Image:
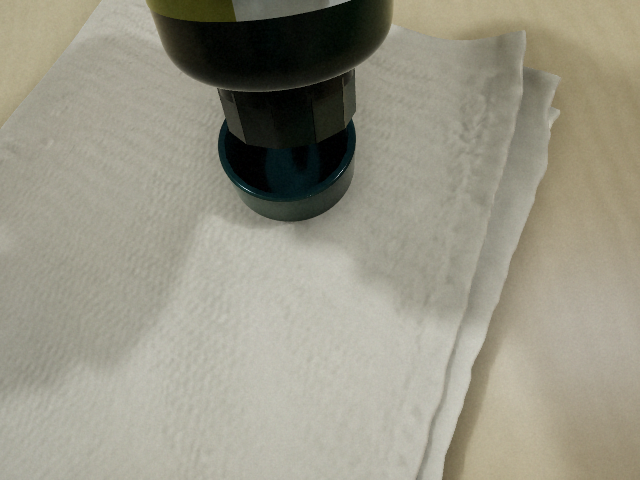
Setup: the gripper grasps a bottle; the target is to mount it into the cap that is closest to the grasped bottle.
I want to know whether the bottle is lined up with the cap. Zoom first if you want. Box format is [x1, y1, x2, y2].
[120, 0, 440, 320]
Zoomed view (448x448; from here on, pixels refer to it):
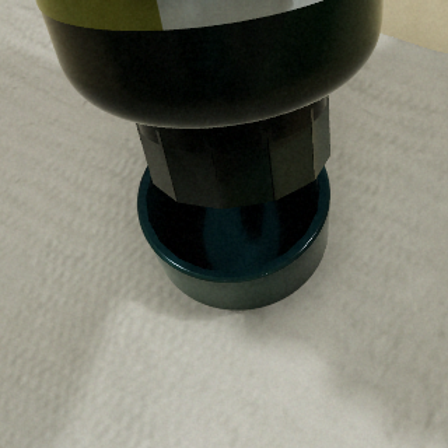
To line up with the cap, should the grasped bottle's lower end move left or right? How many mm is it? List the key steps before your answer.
Lower end at [239, 157], cap at [232, 192]
Gap along the axis ≈ 8.8 mm
Pushed straight in, it lands at [245, 185]
Its miss has a component of 14.3 px right
Scale that way ≈ 5.04 px/mm
Offset = 14.3 / 5.04 = 2.8 mm
=> 2.8 mm left
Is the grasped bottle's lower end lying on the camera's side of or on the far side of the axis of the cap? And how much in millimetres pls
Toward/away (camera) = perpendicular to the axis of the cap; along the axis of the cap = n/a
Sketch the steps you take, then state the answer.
Lower end at [239, 157], cap at [232, 192]
Gap along the axis ≈ 8.8 mm
Pushed straight in, it lands at [245, 185]
Its miss has a component of 4.7 px away from the camera
Scale that way ≈ 4.31 px/mm
Offset = 4.7 / 4.31 = 1.1 mm
=> 1.1 mm to the far side
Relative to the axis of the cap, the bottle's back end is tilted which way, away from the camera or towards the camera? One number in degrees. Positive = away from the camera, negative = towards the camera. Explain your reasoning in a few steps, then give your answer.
Lower end at [239, 157]
20 mm back along its center line: [222, 42]
If it were straight, that would be at [223, 75]
The difference has a component of 41.8 px away from the camera
At about 5.03 px/mm, that's 41.8 / 5.03 = 8.3 mm
Its back end leans asin(8.3 / 20) = 25° that way, so its lower end points towards the camera
=> +25
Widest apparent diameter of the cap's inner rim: 175 px
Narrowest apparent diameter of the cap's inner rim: 149 px
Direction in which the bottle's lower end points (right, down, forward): [0.09, 0.69, 0.72]
